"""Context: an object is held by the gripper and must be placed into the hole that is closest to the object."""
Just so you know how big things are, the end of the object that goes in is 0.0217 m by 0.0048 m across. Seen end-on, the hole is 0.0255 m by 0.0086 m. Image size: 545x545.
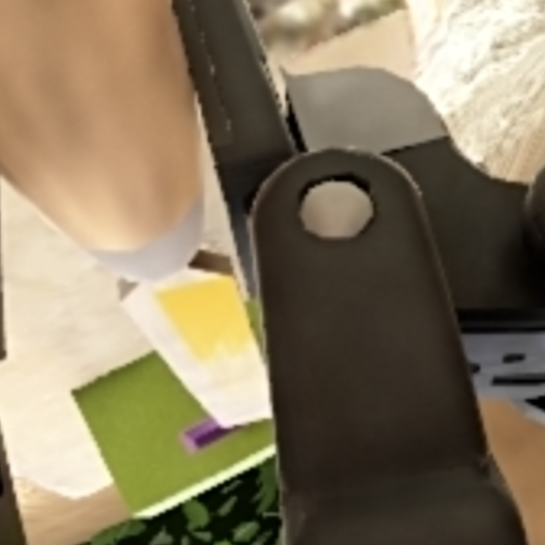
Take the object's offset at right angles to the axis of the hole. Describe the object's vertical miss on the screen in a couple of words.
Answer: Too far up

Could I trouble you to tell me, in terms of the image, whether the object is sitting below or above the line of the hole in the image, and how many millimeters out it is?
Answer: Above, 3.7 mm

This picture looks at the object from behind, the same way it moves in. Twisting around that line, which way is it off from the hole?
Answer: Clockwise.

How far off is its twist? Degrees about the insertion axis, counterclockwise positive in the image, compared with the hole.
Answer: -16.4

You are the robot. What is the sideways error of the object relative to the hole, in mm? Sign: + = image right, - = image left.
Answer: +12.5 mm

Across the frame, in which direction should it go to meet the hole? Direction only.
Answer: left
